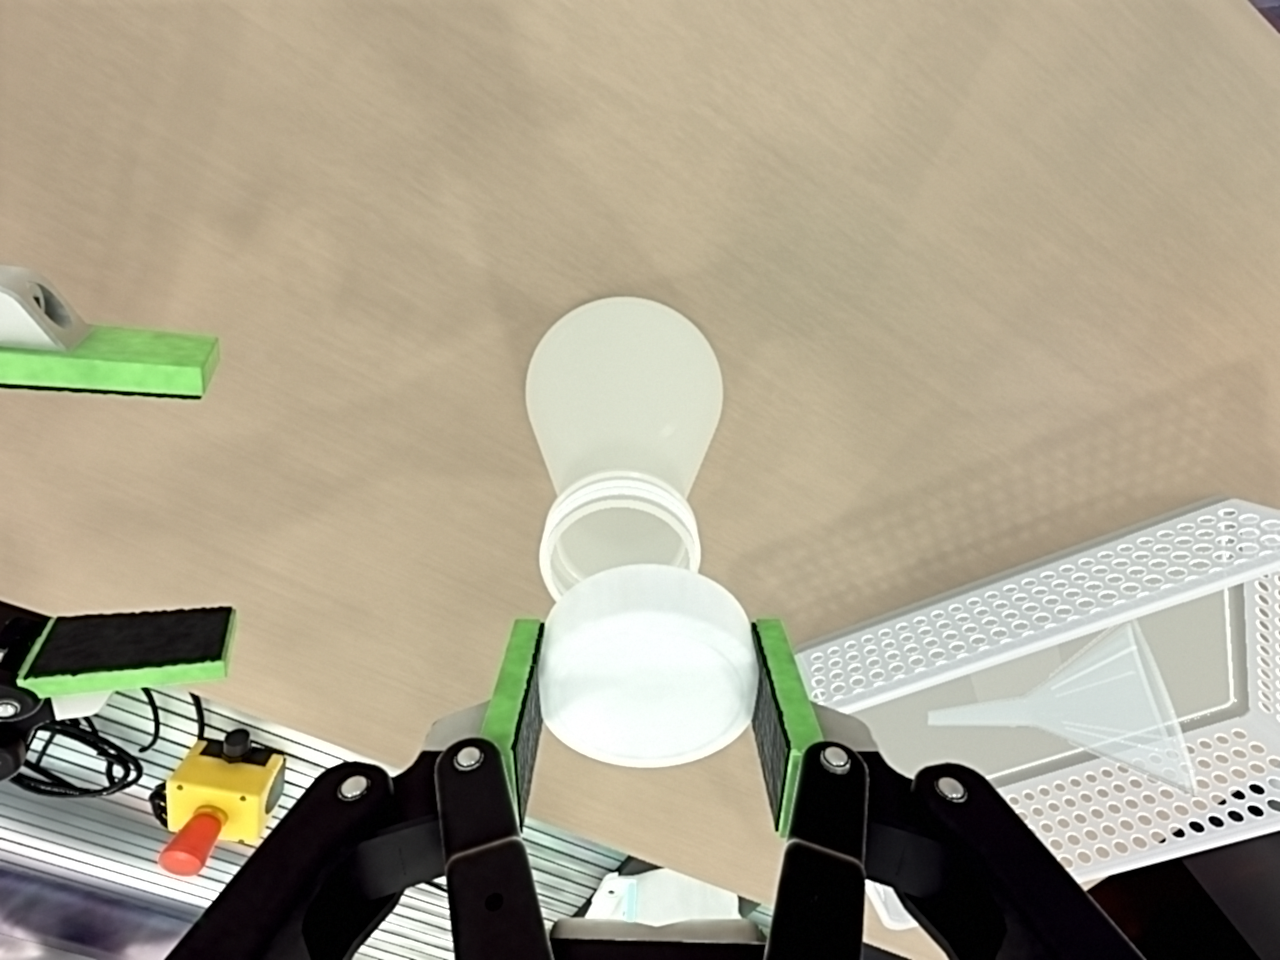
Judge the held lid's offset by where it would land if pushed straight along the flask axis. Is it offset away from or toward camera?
Away

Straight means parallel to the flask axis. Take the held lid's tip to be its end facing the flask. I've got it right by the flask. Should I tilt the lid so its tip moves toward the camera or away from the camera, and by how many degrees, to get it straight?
Tip away from the camera, 5°

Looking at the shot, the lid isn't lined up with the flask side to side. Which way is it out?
Right

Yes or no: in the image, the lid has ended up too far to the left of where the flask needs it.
No
